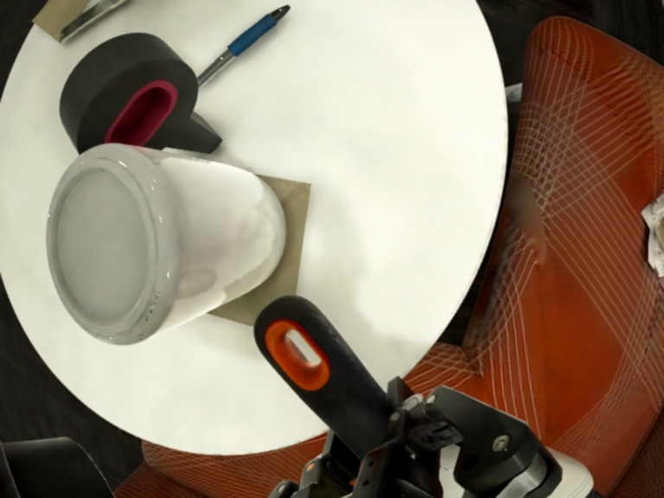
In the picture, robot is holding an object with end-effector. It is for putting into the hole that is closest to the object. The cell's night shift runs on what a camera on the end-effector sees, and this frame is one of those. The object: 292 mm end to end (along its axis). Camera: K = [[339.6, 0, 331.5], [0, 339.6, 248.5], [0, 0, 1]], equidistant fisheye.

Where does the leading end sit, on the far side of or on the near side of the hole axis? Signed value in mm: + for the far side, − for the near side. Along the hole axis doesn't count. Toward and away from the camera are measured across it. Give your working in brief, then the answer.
Leading end at (266, 305), hole at (141, 120)
Gap along the axis ≈ 110.6 mm
Pushed straight in, it lands at (145, 158)
Its miss has a component of 32.5 px to the far side
Scale that way ≈ 1.05 px/mm
Offset = 32.5 / 1.05 = 31.0 mm
Final answer: 31.0

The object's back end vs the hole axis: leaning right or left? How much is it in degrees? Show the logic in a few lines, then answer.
Leading end at (266, 305)
50 mm back along its center line: (333, 376)
If it were straight, that would be at (334, 376)
The difference has a component of 0.9 px left
At about 1.93 px/mm, that's 0.9 / 1.93 = 0.5 mm
Its back end leans asin(0.5 / 50) = 1° that way, so its leading end points right
Final answer: Left, 1°

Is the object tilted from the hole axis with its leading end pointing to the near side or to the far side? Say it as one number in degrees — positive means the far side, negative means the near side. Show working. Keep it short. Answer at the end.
Leading end at (266, 305)
50 mm back along its center line: (333, 376)
If it were straight, that would be at (334, 376)
The difference has a component of 0.1 px to the far side
At about 0.46 px/mm, that's 0.1 / 0.46 = 0.2 mm
Its back end leans asin(0.2 / 50) = 0° that way
Final answer: 0

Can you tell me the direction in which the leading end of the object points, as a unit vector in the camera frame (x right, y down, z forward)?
[-0.67, -0.74, 0.04]

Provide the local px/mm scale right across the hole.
2.0

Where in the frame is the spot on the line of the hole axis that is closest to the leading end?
(281, 287)

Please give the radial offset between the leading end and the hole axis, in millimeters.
32.8 mm
